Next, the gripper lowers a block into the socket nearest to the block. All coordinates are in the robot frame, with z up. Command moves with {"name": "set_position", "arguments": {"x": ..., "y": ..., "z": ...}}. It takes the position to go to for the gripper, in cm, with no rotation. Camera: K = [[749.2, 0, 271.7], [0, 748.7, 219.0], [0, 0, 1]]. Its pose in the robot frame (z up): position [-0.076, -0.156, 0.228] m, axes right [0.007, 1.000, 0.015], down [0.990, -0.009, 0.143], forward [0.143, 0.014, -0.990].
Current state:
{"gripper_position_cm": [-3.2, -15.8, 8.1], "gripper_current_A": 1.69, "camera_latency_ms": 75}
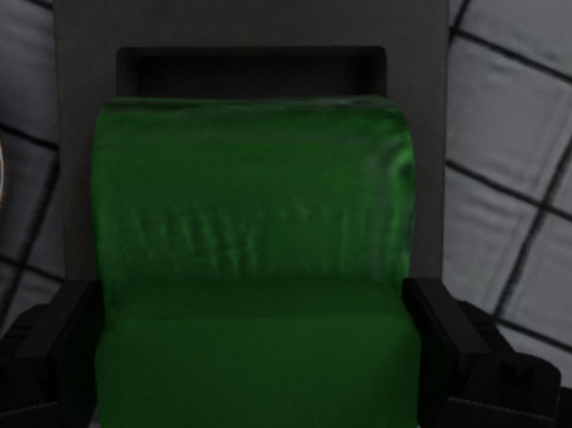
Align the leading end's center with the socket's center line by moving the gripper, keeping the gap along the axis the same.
{"name": "set_position", "arguments": {"x": -4.2, "y": -15.7, "z": 8.1}}
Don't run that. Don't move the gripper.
{"name": "set_position", "arguments": {"x": -3.2, "y": -15.8, "z": 8.1}}
